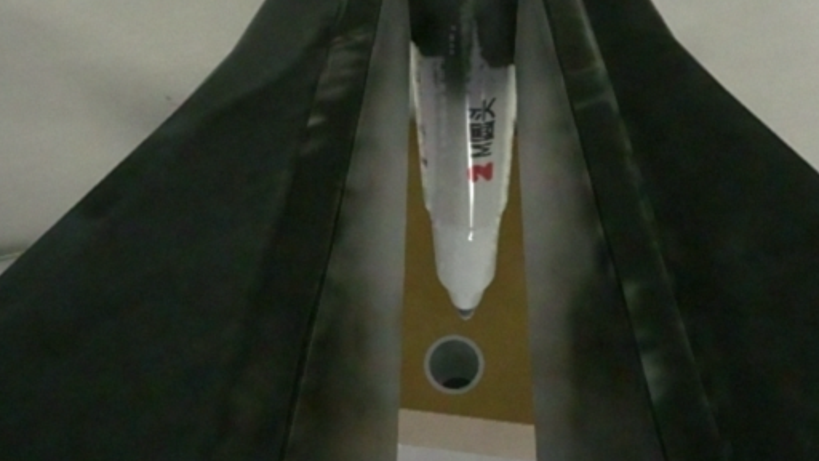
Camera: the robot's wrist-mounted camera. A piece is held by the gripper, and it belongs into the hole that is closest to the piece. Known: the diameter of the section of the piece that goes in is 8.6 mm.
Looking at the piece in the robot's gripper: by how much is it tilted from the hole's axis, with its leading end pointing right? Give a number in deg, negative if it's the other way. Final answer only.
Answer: -0.9
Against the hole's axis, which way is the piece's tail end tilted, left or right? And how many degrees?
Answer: Right, 0.9°
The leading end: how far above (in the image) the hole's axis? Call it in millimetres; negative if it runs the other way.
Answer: 0.0
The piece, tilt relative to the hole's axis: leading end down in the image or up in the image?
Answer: Down
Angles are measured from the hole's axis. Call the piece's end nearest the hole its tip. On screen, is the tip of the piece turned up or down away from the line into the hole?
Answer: down
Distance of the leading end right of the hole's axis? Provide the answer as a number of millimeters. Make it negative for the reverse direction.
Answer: 2.7
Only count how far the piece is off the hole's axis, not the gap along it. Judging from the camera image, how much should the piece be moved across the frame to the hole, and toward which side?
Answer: 2.7 mm toward the left
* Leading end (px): (465, 314)
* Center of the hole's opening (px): (454, 364)
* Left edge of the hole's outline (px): (428, 364)
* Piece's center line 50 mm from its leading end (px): (465, 128)
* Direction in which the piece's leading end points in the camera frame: [0.02, 0.48, 0.87]
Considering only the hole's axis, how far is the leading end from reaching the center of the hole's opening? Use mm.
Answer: Can't tell exactly from nearly end-on: about 25 to 44 mm. A look from the side would settle it.
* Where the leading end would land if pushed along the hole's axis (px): (468, 363)
